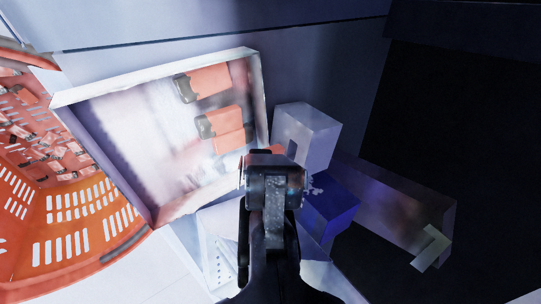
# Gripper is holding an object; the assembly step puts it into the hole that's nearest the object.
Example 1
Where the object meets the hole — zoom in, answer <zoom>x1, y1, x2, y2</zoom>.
<zoom>240, 110, 340, 210</zoom>
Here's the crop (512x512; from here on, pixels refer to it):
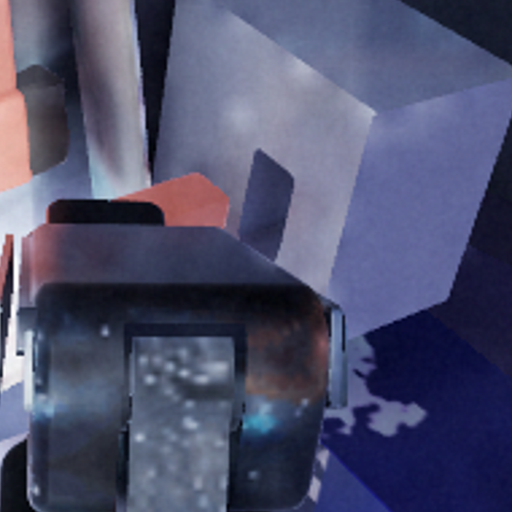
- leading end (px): [208, 225]
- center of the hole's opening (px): [264, 209]
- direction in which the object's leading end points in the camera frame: [0.79, -0.27, 0.54]
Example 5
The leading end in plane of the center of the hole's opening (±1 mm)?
no
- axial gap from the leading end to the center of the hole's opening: 12.4 mm
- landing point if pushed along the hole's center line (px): [255, 211]
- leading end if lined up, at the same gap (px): [218, 223]
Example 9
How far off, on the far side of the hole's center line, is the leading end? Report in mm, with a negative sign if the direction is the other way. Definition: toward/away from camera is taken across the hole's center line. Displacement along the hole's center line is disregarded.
+3.7
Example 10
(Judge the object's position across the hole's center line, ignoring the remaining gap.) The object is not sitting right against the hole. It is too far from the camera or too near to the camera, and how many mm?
Too far from the camera, by 3.7 mm.
